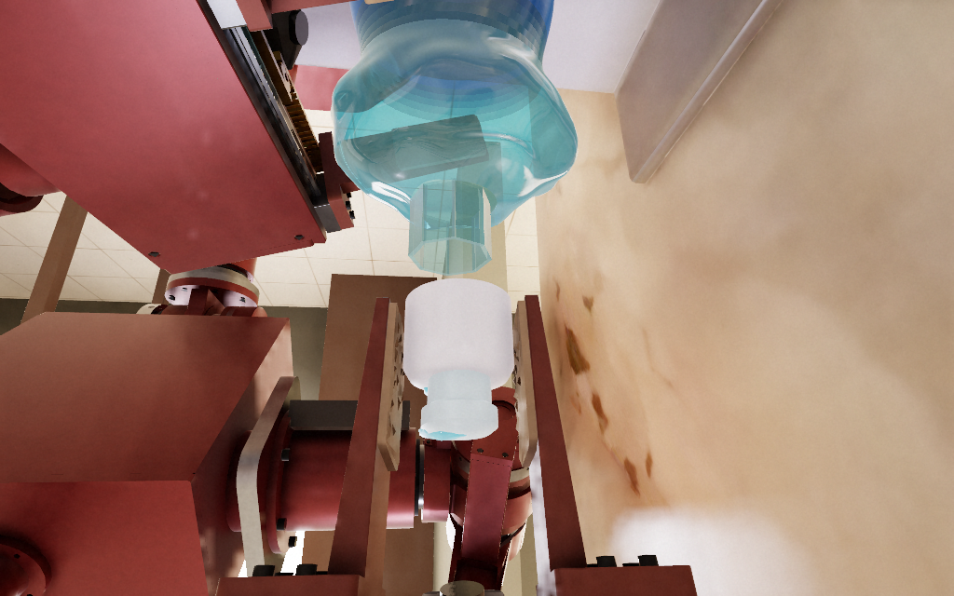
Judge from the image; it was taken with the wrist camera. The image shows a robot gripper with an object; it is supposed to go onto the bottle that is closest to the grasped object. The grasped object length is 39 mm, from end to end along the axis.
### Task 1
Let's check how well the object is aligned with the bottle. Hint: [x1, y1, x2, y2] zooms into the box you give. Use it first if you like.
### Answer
[310, 190, 590, 470]
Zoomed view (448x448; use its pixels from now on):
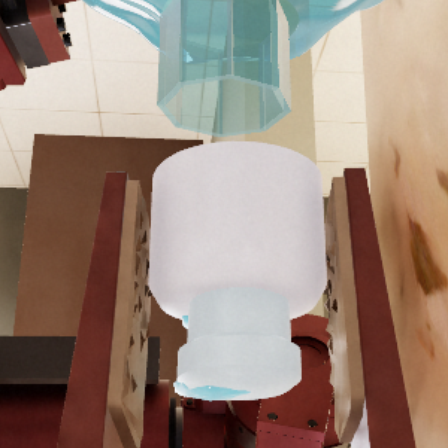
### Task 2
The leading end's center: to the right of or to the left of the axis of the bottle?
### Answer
Right
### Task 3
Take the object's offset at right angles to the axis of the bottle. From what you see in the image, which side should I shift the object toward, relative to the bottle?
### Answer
The left
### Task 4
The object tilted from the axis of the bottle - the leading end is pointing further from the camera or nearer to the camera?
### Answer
Further
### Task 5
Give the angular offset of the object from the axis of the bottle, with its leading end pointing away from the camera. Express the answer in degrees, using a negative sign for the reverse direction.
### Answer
+4
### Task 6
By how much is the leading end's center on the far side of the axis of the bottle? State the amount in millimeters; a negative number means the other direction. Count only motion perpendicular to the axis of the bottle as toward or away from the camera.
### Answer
-0.2
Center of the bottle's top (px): (225, 108)
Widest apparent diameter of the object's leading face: 168 px
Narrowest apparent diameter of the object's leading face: 77 px
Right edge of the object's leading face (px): (321, 183)
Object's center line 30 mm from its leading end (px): (238, 343)
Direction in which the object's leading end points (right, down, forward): [-0.02, -0.88, 0.47]
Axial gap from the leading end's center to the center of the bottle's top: 15.7 mm
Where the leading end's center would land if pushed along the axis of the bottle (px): (237, 107)
